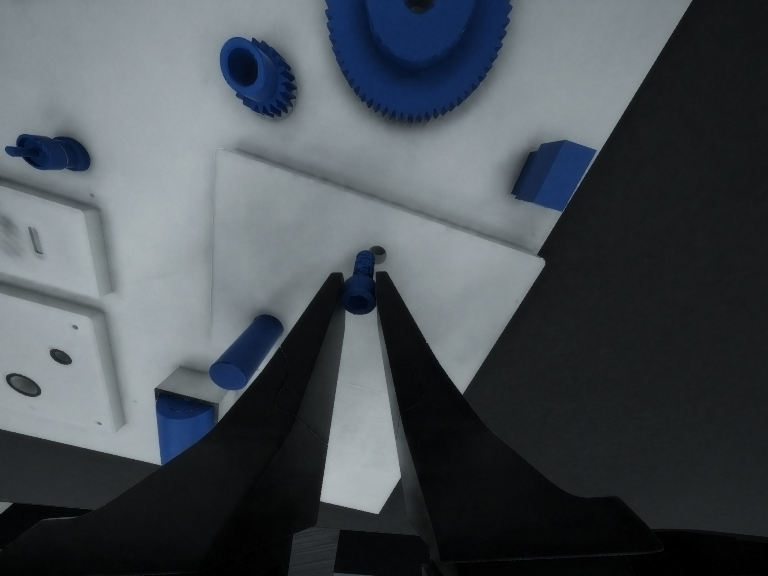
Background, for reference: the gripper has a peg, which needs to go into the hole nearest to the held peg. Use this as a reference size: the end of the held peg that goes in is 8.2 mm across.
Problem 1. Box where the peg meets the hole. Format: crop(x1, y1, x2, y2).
crop(330, 210, 430, 310)
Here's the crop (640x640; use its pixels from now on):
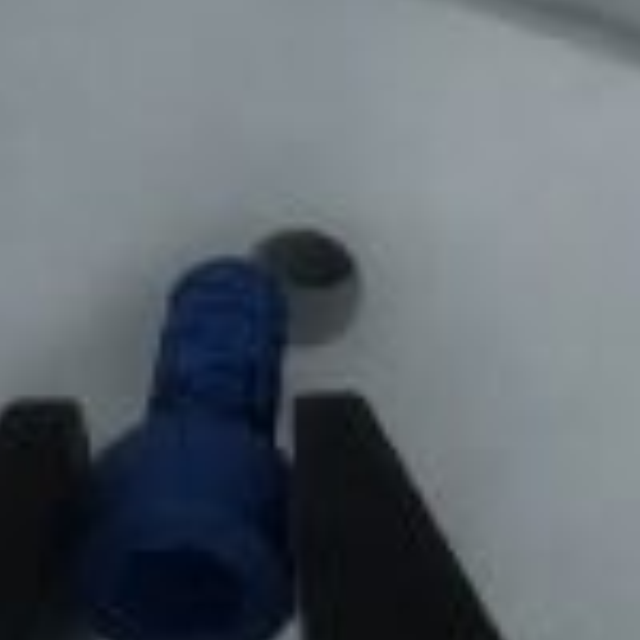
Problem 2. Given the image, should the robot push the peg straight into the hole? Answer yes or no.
No. Tilt the peg's tail end 4.7° left and 14.1° toward the camera, pivoting on its leading end. Shift the peg 4.5 mm right. Then guide it straight in.
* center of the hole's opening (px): x=300, y=289
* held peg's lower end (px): x=229, y=304
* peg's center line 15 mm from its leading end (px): x=208, y=438
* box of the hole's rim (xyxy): [239, 230, 361, 347]
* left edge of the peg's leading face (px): x=170, y=289
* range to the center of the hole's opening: 11.9 cm
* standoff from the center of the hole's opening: 7.9 mm
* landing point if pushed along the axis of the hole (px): x=241, y=270
